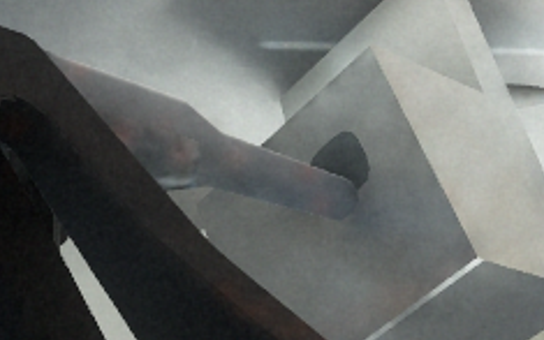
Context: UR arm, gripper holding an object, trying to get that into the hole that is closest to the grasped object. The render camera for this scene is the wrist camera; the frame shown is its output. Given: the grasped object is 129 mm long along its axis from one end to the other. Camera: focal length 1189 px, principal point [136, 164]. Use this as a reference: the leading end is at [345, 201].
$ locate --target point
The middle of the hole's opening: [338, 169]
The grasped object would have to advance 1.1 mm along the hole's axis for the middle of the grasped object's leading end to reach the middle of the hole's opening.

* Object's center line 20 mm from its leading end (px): [244, 169]
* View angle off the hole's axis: 43°
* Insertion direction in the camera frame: [0.76, 0.22, 0.62]

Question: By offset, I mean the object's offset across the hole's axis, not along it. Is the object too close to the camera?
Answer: Yes.

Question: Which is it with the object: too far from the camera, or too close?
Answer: Too close to the camera, 4 mm.

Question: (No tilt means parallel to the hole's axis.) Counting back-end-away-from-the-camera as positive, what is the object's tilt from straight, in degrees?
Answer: 2 degrees

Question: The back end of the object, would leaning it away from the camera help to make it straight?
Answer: No
